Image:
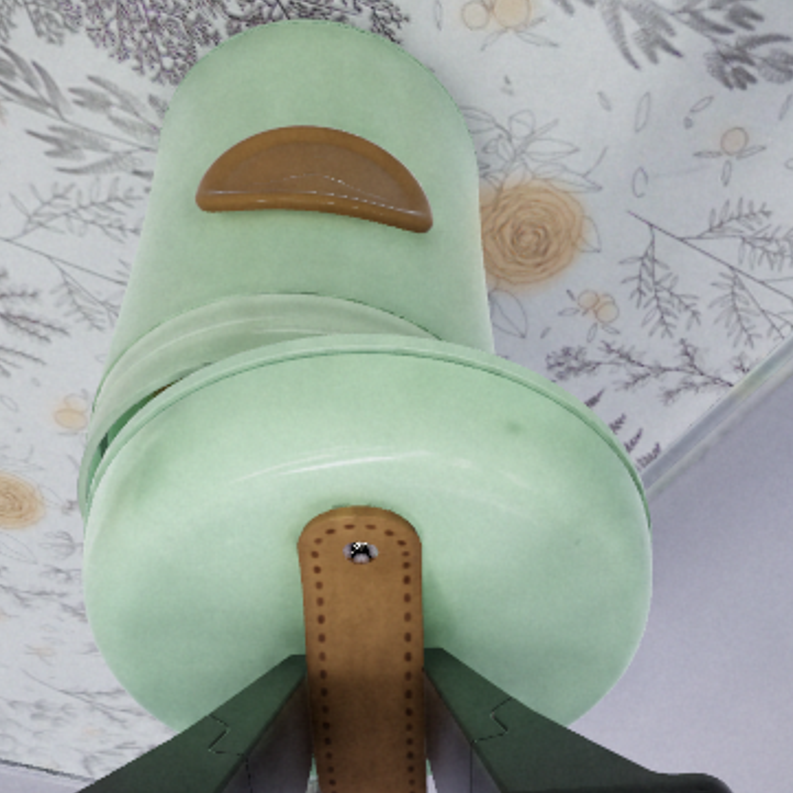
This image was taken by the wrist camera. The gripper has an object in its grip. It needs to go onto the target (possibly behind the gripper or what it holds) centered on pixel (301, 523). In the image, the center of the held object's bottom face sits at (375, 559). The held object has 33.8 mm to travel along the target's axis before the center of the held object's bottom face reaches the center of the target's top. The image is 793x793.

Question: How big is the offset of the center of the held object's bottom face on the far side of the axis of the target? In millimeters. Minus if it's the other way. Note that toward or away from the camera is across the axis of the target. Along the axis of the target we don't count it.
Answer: -28
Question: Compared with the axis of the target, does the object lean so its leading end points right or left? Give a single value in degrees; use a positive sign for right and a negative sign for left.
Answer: 0
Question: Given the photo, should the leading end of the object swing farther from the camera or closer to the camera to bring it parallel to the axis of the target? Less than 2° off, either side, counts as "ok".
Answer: ok
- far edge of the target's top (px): (302, 646)
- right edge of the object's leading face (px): (639, 570)
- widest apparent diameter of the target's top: 436 px
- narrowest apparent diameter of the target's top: 291 px
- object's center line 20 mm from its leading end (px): (374, 638)
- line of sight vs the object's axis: 49°
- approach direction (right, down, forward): [-0.06, -0.78, 0.62]
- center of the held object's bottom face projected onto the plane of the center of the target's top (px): (374, 445)
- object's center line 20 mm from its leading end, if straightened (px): (375, 639)
